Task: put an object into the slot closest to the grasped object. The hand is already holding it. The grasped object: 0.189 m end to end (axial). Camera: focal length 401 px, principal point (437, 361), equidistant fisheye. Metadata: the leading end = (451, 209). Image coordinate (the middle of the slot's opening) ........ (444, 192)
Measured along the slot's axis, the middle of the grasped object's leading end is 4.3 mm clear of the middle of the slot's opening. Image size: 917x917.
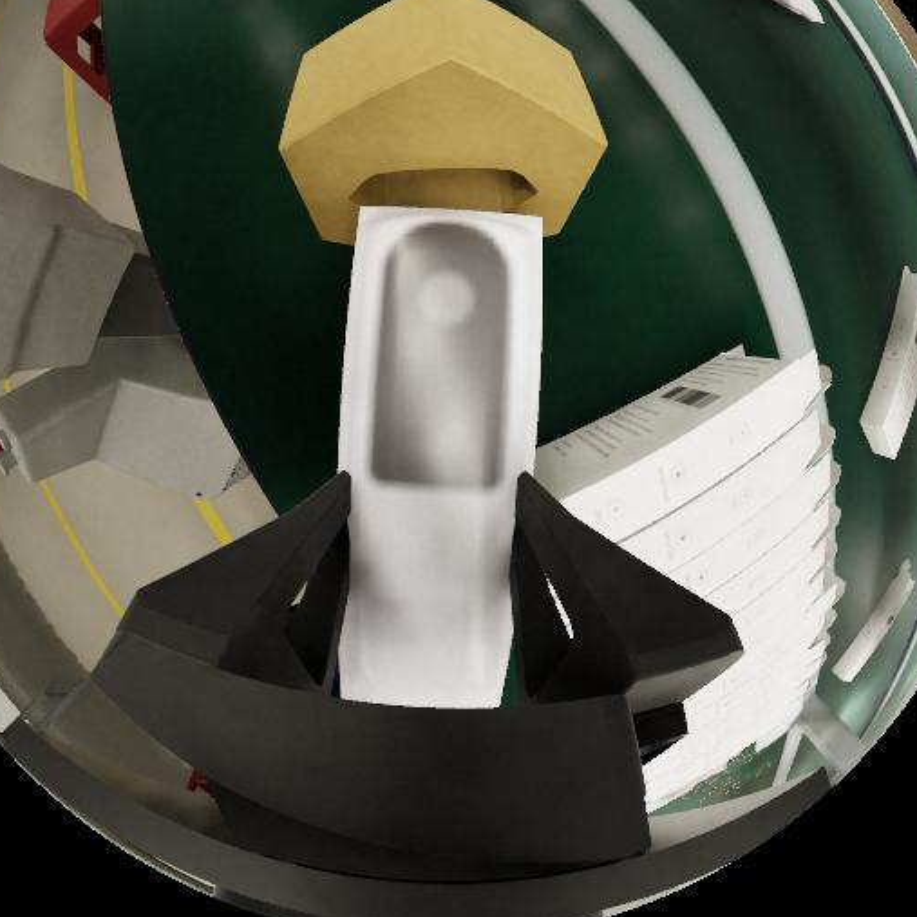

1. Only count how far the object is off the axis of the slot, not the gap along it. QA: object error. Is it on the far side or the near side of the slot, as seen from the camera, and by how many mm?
Far side, 3 mm

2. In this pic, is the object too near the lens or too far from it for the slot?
Too far

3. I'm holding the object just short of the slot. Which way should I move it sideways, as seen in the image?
Left.

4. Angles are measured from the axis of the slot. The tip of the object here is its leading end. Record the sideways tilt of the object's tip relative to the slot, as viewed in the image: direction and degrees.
Right, 6°

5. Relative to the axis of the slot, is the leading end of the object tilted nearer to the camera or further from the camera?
Nearer

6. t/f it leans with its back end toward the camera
false
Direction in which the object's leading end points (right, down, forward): [0.06, -1.00, 0.07]
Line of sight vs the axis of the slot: 54 deg
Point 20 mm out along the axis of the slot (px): (447, 252)
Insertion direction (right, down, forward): [-0.04, -0.98, 0.21]
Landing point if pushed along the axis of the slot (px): (450, 198)
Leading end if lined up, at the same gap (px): (444, 204)
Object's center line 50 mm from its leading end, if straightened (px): (462, 379)
